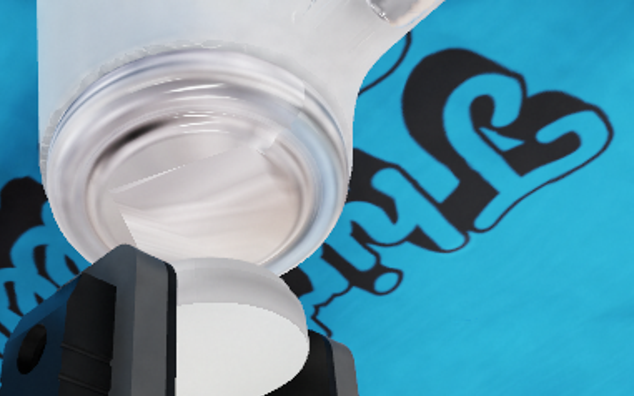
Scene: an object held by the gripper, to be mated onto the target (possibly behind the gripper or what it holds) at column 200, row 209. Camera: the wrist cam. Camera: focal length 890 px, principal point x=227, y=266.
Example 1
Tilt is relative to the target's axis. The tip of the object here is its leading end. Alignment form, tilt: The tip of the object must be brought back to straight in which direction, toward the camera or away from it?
The tip must be brought back 7° away from the camera.

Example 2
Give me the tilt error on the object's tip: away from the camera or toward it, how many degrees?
Toward the camera, 7°

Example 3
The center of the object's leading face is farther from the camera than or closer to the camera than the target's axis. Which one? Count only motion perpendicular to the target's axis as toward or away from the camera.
Closer

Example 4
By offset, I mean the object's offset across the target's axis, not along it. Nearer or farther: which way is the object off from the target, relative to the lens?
Nearer

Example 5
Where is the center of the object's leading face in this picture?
x=202, y=312

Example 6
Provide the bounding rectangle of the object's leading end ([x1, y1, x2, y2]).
[110, 256, 294, 359]

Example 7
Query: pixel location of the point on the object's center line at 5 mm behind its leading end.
x=204, y=340

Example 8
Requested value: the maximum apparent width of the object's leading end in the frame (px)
184

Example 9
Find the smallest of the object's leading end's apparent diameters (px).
102

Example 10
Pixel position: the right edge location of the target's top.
x=310, y=204

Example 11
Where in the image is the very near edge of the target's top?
x=196, y=121

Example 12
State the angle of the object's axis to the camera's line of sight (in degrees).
56

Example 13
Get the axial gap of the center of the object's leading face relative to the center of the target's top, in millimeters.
32.4

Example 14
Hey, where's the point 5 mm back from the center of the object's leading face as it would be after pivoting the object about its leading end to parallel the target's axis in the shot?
x=204, y=338

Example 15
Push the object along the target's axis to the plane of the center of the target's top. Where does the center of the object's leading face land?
x=195, y=170
